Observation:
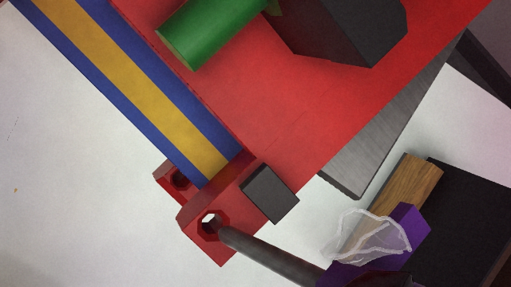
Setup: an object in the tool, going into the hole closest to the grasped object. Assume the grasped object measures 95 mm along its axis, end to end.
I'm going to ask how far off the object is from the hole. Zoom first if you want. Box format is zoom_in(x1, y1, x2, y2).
zoom_in(180, 187, 280, 287)
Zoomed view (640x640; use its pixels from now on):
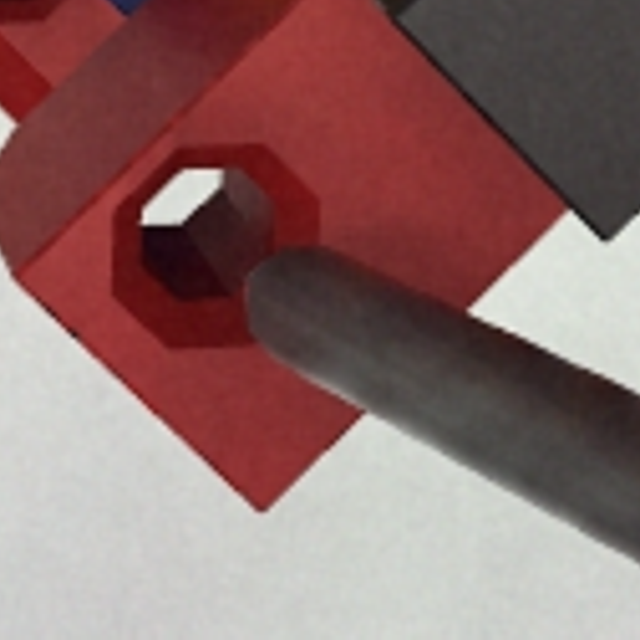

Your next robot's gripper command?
Swing the object's back end 10° left and 7° down in the image, pivoting on its leading end. Shift the object 2.1 mm left and 1.6 mm up in the image. Then guide it straight in.
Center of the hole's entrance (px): (216, 247)
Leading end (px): (263, 283)
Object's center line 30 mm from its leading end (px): (529, 420)
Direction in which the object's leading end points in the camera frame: [-0.46, -0.07, 0.88]
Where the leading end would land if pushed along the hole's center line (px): (254, 271)
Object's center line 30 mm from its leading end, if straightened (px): (426, 517)
